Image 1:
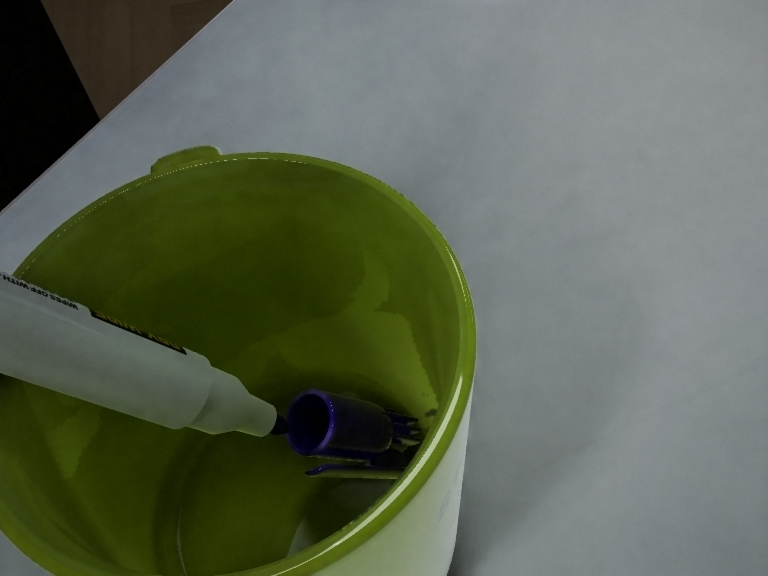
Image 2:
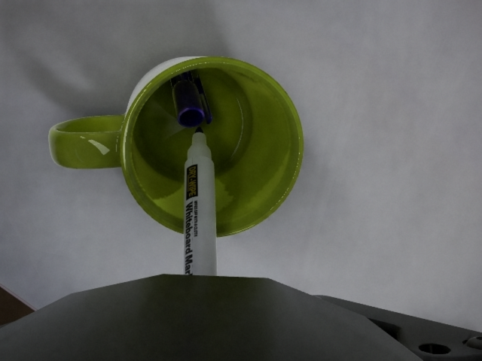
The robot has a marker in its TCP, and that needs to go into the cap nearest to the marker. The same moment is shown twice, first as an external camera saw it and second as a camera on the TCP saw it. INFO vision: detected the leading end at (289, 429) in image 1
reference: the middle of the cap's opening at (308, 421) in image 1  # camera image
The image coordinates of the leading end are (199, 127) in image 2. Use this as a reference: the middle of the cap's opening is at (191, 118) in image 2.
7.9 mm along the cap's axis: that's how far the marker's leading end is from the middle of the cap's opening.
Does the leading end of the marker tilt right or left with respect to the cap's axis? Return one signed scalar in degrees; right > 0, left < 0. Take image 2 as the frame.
9

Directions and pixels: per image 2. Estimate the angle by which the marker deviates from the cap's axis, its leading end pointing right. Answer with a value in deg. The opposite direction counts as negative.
9
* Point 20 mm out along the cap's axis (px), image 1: (245, 411)

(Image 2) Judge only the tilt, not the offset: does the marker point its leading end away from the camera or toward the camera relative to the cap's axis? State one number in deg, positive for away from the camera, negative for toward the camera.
4
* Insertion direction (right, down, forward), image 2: [-0.23, -0.78, 0.59]
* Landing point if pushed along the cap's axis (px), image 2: (196, 117)
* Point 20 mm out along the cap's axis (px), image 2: (197, 144)
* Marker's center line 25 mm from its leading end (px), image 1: (200, 396)
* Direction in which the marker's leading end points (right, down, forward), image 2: [-0.07, -0.77, 0.64]
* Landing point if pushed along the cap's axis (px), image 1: (312, 433)
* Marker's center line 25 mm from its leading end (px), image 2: (199, 160)
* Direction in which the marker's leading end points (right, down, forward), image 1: [0.61, 0.40, 0.68]

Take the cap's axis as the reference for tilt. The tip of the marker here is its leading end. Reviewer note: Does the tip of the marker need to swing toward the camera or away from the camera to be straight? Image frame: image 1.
The tip needs to swing 4° away from the camera.

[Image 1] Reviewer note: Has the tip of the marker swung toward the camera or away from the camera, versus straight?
The tip has swung 4° toward the camera.

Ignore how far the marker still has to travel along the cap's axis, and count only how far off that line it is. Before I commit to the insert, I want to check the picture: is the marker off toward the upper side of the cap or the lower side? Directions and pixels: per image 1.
It's off toward the lower side in the picture.
